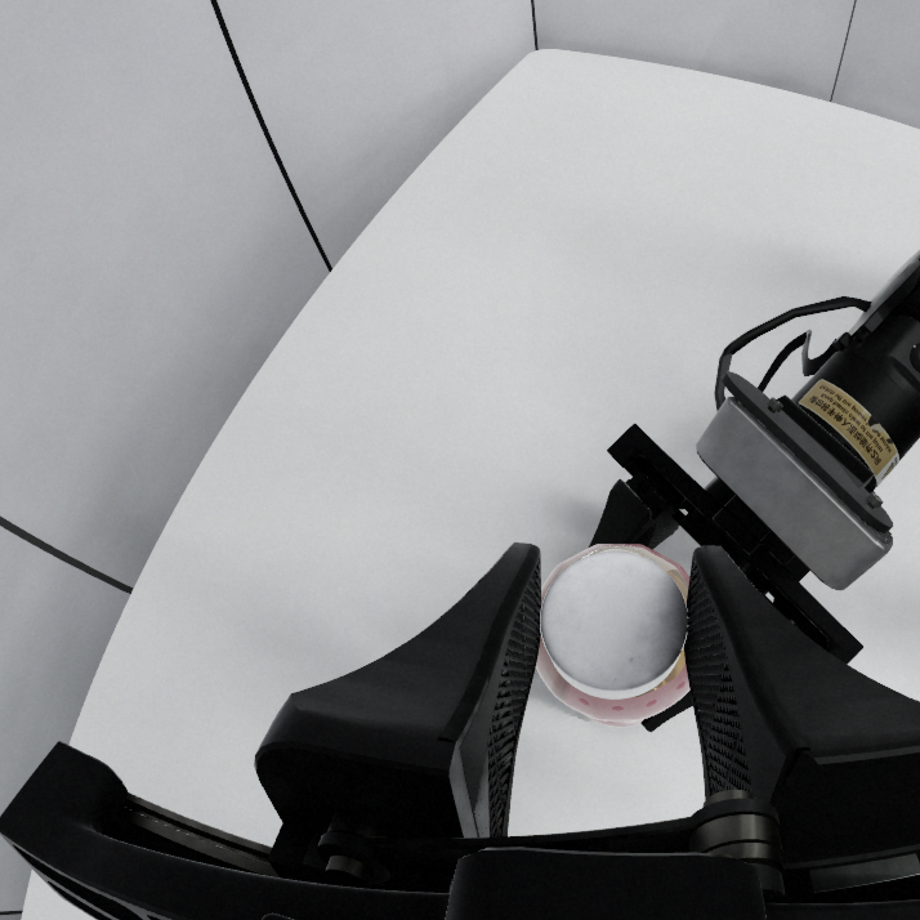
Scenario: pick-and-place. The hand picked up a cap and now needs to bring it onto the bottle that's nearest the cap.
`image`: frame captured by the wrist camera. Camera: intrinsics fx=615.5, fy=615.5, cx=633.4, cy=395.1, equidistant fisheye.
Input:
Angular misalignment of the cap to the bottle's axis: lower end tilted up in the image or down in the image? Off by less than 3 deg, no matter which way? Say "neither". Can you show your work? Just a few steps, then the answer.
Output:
Lower end at (614, 632)
10 mm back along its center line: (614, 620)
If it were straight, that would be at (613, 624)
The difference has a component of 4.1 px up in the image
At about 4.71 px/mm, that's 4.1 / 4.71 = 0.9 mm
Its tail end leans asin(0.9 / 10) = 5° that way, so its lower end points down in the image
Answer: Down
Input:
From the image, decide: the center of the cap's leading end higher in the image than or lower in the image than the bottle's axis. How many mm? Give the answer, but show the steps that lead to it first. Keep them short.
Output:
Lower end at (614, 632), bottle at (615, 590)
Gap along the axis ≈ 21.1 mm
Pushed straight on, it lands at (615, 646)
Its miss has a component of 55.9 px down in the image
Scale that way ≈ 3.77 px/mm
Offset = 55.9 / 3.77 = 14.8 mm
Answer: 14.8 mm lower
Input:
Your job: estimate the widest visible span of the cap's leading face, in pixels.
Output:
137
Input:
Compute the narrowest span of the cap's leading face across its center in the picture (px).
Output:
129
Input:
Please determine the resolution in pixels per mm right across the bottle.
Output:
3.9
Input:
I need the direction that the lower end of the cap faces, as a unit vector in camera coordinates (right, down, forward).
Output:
[-0.02, 0.60, 0.80]
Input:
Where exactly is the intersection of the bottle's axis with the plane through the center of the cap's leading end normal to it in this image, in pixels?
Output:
(614, 569)
